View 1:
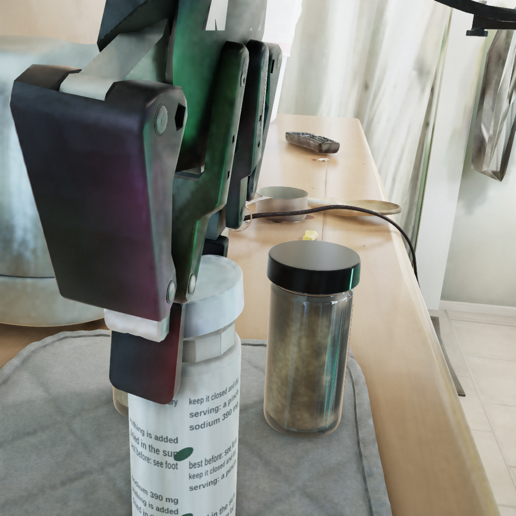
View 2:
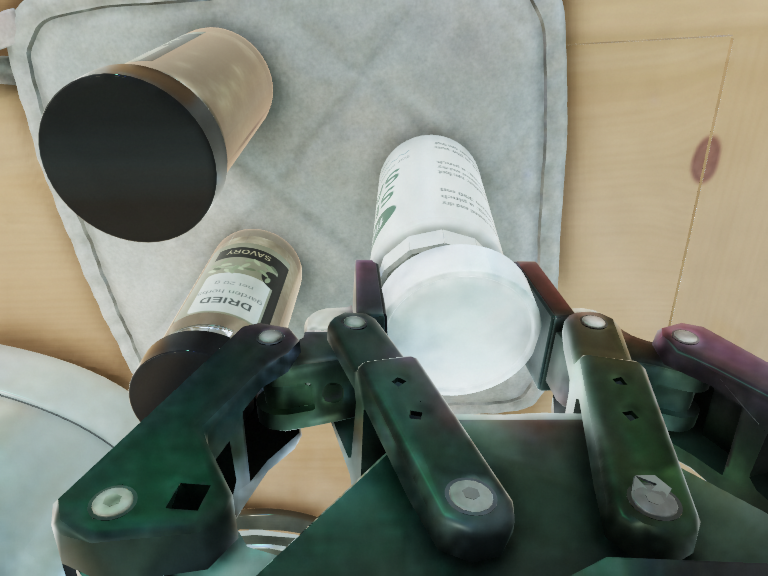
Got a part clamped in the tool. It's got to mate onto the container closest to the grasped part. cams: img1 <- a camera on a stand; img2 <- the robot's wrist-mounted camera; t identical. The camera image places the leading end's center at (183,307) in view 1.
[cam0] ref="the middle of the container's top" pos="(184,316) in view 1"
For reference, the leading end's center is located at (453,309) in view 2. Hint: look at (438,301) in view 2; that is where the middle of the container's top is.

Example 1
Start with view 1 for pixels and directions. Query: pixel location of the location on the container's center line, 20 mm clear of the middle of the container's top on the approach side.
(184,262)
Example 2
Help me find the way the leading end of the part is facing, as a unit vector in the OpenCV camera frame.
[0.04, 0.92, 0.39]
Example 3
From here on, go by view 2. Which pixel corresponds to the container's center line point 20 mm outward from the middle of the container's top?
(443,345)
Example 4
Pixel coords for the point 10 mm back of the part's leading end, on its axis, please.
(458,333)
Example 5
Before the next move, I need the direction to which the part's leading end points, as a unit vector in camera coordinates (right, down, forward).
[-0.05, -0.58, 0.81]
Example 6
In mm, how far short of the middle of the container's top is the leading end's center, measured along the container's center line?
4.9 mm
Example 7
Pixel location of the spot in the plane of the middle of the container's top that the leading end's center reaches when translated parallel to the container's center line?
(451,299)
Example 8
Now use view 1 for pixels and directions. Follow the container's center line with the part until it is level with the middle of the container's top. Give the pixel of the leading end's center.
(183,320)
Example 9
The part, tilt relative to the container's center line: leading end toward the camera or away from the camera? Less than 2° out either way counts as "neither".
Away
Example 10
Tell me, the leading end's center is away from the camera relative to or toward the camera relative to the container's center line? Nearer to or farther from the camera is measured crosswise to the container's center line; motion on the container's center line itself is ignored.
Toward
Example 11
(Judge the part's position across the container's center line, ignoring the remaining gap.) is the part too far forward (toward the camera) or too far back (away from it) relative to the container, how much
too far forward, 3.6 mm
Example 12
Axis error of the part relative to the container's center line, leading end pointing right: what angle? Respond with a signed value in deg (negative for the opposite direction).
5
